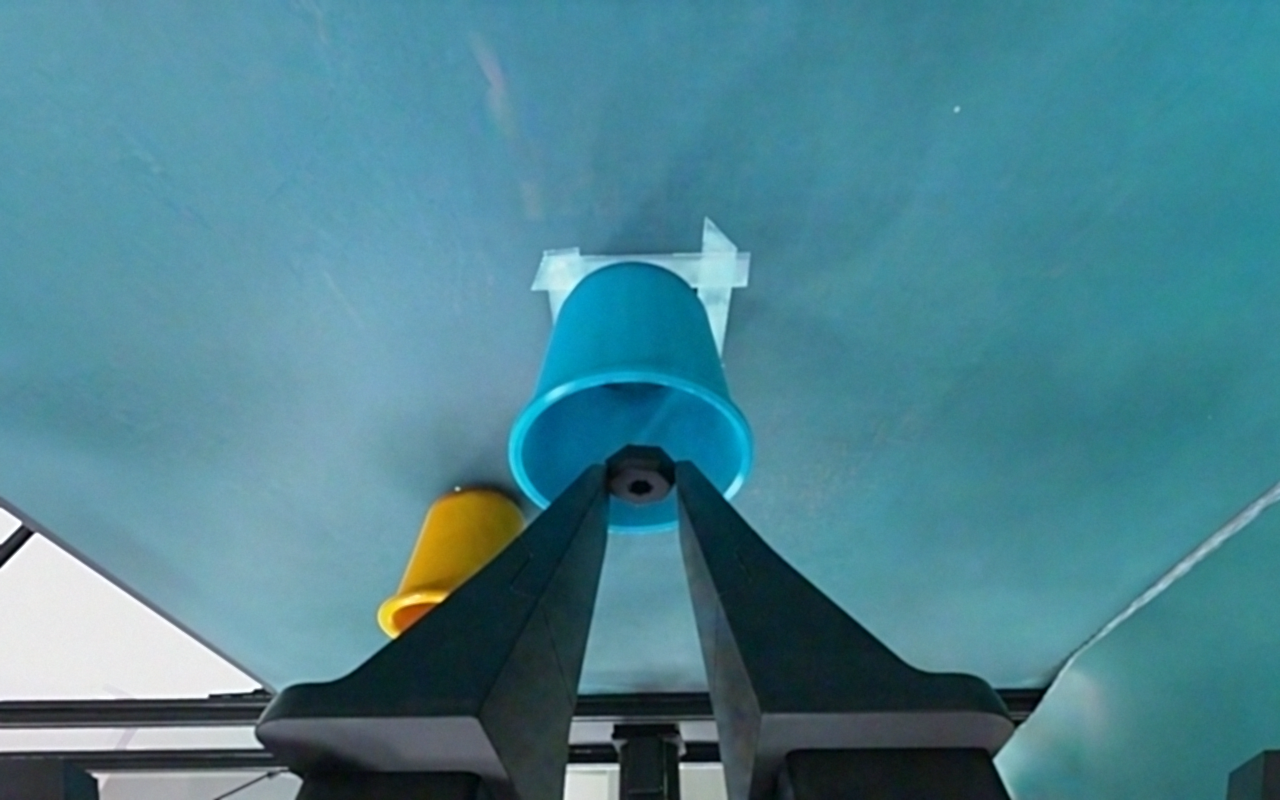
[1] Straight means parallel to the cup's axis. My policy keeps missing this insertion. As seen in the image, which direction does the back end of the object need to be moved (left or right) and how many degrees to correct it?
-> Right, 2 degrees

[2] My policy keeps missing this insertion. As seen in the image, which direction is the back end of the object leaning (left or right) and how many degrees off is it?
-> Left, 2 degrees

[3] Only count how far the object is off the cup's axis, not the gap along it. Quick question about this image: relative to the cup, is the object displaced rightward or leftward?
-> It's displaced rightward.

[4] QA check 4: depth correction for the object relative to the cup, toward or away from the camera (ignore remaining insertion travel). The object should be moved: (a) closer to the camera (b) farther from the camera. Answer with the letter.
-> b

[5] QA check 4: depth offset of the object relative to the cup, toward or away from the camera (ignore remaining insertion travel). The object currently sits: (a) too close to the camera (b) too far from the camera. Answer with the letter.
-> a
